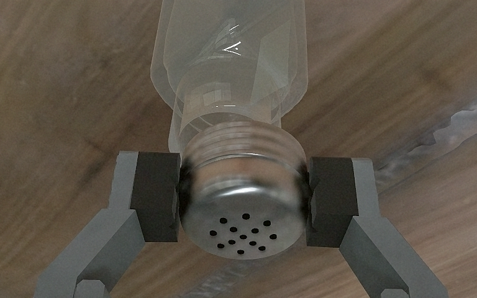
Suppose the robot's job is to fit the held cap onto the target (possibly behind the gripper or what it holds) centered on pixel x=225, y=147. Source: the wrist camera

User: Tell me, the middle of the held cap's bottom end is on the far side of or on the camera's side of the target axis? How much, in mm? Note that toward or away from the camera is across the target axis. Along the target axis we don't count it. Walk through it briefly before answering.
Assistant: Leading end at (243, 166), target at (225, 147)
Gap along the axis ≈ 4.6 mm
Pushed straight on, it lands at (244, 153)
Its miss has a component of 5.2 px away from the camera
Scale that way ≈ 2.62 px/mm
Offset = 5.2 / 2.62 = 2.0 mm
So: Far side, 2.0 mm
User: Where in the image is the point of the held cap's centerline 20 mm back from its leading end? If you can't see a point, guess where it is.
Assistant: (243, 228)
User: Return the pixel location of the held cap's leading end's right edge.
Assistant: (305, 168)
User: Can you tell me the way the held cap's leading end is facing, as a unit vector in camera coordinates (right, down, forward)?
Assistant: [0.01, -0.71, 0.70]
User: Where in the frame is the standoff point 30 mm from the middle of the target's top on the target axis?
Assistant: (218, 241)
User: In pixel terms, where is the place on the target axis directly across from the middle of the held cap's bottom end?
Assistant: (224, 159)
